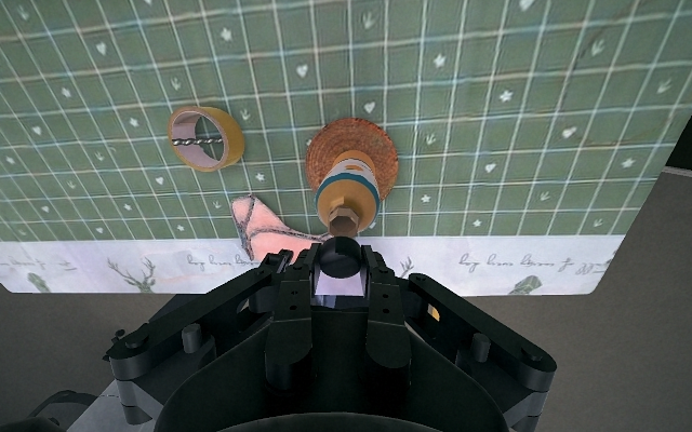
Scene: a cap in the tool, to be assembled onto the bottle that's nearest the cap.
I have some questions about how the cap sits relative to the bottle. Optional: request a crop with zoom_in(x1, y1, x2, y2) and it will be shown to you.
zoom_in(280, 180, 390, 290)
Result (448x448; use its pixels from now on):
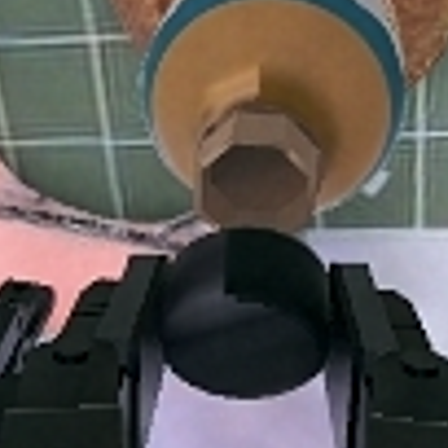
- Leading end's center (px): (247, 276)
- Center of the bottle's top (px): (253, 194)
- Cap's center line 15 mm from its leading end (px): (245, 343)
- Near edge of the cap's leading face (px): (260, 221)
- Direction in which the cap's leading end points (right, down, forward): [0.00, -0.65, 0.76]
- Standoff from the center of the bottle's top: 8.4 mm
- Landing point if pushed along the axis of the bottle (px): (251, 252)
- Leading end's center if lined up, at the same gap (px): (249, 216)

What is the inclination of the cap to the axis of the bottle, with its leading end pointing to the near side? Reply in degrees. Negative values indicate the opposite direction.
15

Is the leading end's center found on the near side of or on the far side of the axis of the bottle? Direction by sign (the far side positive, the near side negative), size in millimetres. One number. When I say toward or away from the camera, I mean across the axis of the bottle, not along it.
12.6

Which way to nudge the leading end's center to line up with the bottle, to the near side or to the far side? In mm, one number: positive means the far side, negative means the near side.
-12.6

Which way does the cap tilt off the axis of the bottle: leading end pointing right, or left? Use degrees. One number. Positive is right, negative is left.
-7

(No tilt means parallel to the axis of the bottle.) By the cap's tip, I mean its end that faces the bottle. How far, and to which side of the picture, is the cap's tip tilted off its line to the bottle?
7° to the left
